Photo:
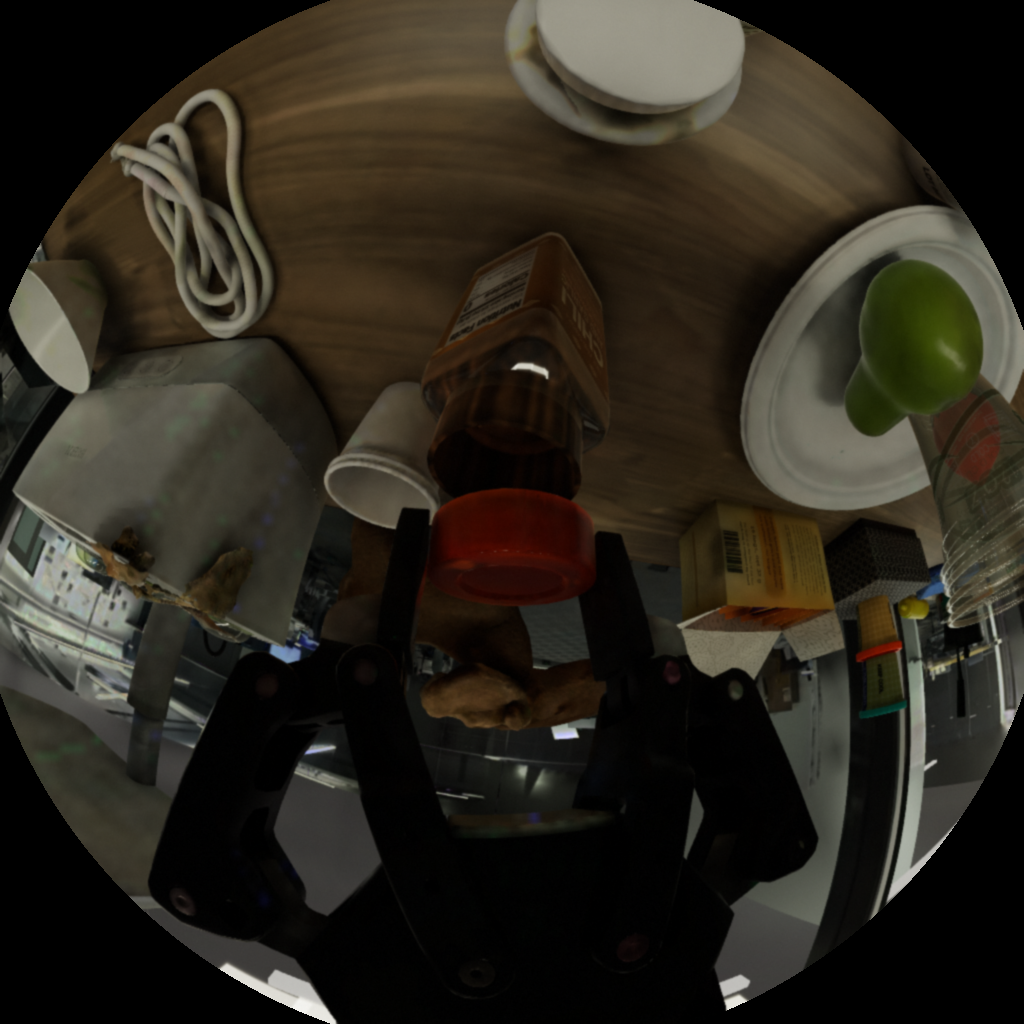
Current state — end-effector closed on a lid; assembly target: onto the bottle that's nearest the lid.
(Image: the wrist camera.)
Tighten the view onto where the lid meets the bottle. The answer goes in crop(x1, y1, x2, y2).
crop(320, 380, 630, 690)
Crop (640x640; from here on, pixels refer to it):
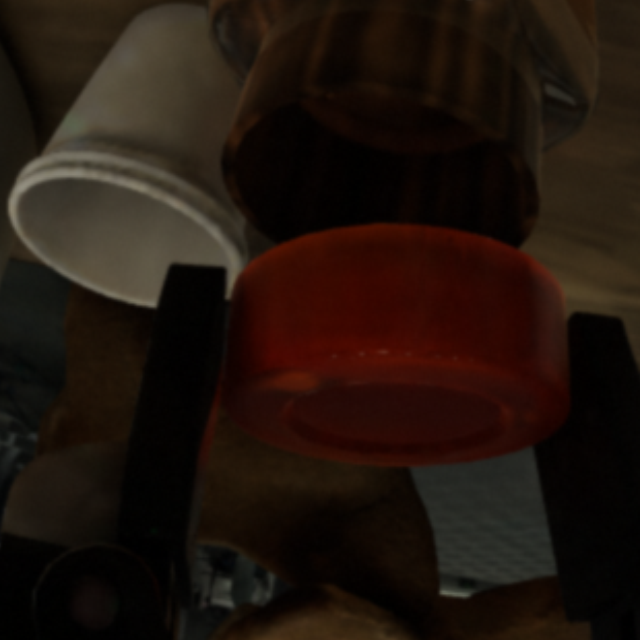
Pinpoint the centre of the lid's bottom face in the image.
(398, 313)
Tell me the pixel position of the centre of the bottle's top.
(377, 197)
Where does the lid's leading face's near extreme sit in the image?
(418, 222)
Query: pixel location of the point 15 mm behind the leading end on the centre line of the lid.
(396, 421)
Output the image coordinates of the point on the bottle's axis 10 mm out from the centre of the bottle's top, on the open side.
(364, 271)
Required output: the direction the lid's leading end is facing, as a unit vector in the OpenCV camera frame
[0.02, -0.87, 0.49]
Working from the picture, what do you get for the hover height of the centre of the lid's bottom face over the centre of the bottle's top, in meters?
0.005 m
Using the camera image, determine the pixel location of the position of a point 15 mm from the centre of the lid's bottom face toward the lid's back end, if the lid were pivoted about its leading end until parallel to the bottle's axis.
(382, 419)
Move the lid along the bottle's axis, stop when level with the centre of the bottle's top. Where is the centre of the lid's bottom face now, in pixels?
(402, 283)
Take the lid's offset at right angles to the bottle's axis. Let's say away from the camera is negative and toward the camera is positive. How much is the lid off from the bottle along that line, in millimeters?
-19 mm
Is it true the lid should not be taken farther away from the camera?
Yes
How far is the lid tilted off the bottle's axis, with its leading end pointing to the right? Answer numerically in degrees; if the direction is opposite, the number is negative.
-7
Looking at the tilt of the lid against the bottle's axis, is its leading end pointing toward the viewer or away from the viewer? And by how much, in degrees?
toward, 1 degree
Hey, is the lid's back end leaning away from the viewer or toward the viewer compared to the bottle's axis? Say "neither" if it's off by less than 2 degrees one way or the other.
neither
